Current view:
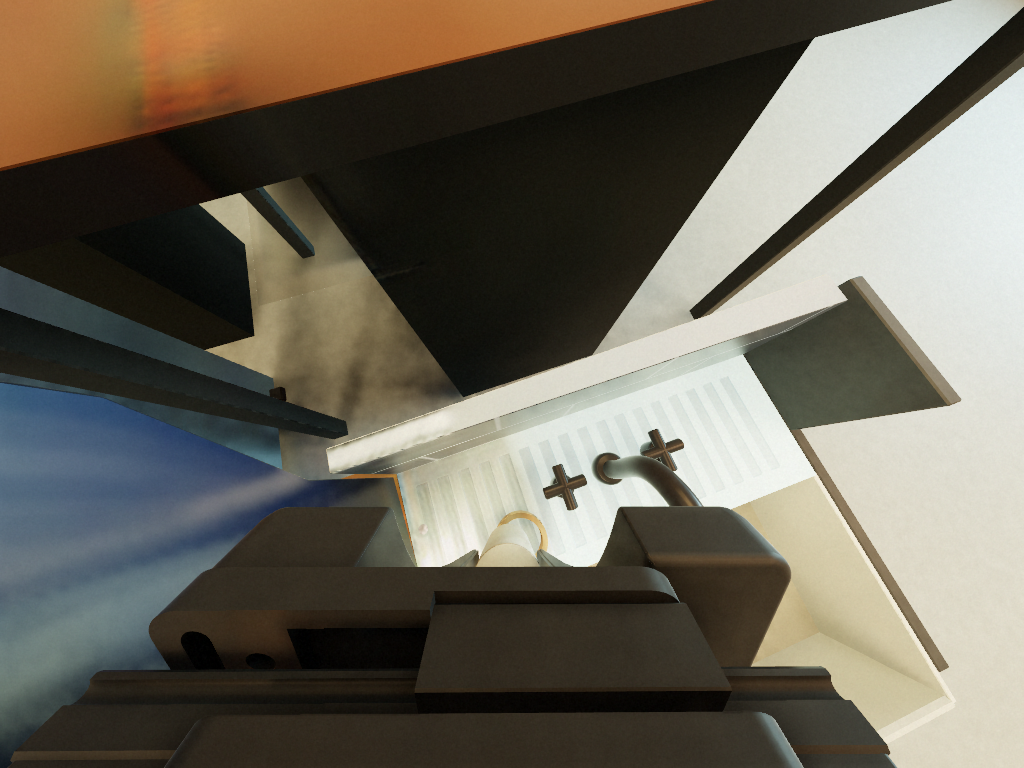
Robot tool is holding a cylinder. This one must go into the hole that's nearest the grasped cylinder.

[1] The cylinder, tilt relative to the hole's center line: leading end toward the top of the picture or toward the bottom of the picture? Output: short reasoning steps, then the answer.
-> Leading end at (508, 547)
50 mm back along its center line: (508, 563)
If it were straight, that would be at (508, 569)
The difference has a component of 6.5 px toward the top of the picture
At about 2.17 px/mm, that's 6.5 / 2.17 = 3.0 mm
Its tail end leans asin(3.0 / 50) = 3° that way, so its leading end points toward the bottom of the picture
So: down
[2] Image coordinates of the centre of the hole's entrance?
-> (521, 541)
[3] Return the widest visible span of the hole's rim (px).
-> 48 px
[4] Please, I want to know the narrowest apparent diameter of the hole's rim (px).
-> 43 px
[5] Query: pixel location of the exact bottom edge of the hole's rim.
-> (521, 566)
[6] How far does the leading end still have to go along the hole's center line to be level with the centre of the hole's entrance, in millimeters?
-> Hard to tell from nearly end-on: roughly 16 to 42 mm. A look from the side would help.
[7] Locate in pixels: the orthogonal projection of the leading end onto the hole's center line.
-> (522, 548)
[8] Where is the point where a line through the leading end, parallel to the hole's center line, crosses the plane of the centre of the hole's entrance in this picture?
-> (508, 540)
